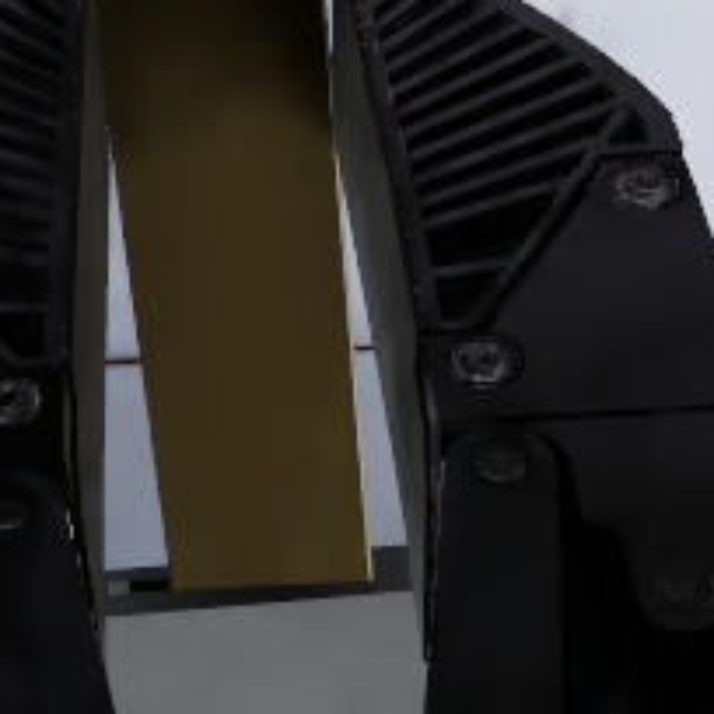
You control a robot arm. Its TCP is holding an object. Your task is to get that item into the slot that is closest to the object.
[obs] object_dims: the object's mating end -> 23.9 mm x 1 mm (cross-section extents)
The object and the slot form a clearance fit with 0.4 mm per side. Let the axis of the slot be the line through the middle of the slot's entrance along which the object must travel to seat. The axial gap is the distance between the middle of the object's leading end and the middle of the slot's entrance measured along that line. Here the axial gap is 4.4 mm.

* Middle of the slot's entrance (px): (229,578)
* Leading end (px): (272,583)
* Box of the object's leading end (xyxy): [171, 577, 373, 589]
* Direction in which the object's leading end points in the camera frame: [0.09, 0.88, 0.46]
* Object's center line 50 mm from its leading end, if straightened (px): (246,240)
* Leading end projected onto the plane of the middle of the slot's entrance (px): (274,609)

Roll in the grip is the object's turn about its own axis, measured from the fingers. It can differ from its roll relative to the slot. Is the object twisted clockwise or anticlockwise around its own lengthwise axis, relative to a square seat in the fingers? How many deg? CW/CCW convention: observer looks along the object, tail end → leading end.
Clockwise, 5 degrees

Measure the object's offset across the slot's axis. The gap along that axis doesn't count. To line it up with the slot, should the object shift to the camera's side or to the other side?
the other side

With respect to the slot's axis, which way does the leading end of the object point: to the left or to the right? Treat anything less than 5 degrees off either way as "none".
none

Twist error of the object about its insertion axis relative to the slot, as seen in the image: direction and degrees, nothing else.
clockwise 5°

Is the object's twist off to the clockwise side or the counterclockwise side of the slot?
clockwise

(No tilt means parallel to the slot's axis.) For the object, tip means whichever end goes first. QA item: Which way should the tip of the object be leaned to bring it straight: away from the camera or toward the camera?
The tip should be leaned 8° away from the camera.

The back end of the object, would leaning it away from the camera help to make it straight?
No

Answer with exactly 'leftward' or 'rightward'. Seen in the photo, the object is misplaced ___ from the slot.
rightward
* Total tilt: 8 degrees
